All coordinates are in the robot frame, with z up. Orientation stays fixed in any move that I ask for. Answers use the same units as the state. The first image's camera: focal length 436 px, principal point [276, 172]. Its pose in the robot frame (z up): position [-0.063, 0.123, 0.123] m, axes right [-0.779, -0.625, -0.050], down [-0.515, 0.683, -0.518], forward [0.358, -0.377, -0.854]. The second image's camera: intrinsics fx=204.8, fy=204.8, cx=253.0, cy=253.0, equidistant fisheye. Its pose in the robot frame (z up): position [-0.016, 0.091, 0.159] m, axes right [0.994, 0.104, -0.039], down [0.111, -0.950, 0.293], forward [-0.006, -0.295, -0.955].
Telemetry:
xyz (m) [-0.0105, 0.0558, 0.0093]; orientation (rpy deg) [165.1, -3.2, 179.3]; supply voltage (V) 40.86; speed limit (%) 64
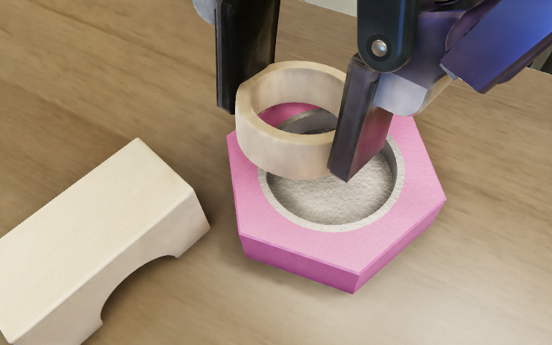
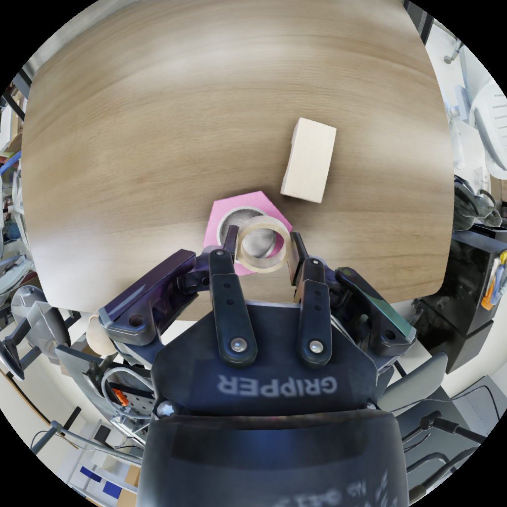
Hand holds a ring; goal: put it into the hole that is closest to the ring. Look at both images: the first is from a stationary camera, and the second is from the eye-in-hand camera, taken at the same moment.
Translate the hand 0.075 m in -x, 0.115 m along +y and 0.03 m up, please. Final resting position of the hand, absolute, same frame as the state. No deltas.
[-0.0855, 0.1708, 0.0393]
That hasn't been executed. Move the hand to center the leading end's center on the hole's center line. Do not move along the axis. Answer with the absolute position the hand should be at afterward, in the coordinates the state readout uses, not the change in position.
[-0.0240, 0.0566, 0.0093]
